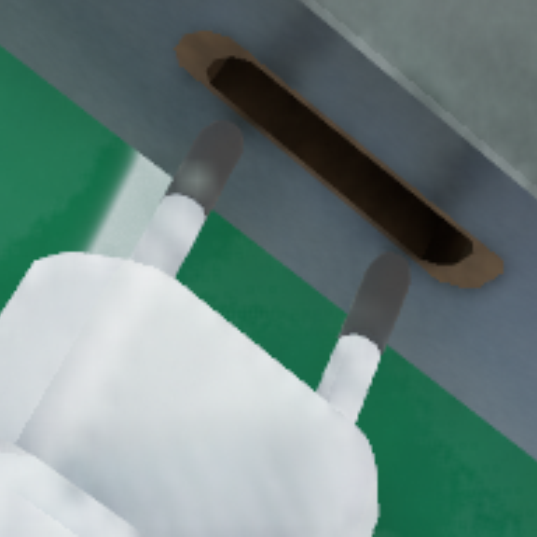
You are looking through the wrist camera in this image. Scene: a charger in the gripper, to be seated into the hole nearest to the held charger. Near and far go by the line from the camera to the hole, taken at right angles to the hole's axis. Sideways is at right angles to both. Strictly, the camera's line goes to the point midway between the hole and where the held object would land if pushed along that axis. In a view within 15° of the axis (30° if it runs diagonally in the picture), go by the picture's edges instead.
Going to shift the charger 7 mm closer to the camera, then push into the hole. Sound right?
Not yet. Tilt the charger's rear end 5° left and 16° farther from the camera, pivoting on its leading end. Then make that move, and slide it straight in.
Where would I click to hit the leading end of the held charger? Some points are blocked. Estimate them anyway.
x=313, y=195
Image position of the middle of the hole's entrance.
x=342, y=164
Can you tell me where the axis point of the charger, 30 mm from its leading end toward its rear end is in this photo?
x=162, y=511
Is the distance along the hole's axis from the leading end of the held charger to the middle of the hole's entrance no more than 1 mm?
yes
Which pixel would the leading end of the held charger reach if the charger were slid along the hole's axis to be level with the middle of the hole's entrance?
x=317, y=189
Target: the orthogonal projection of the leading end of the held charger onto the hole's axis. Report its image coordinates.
x=338, y=170
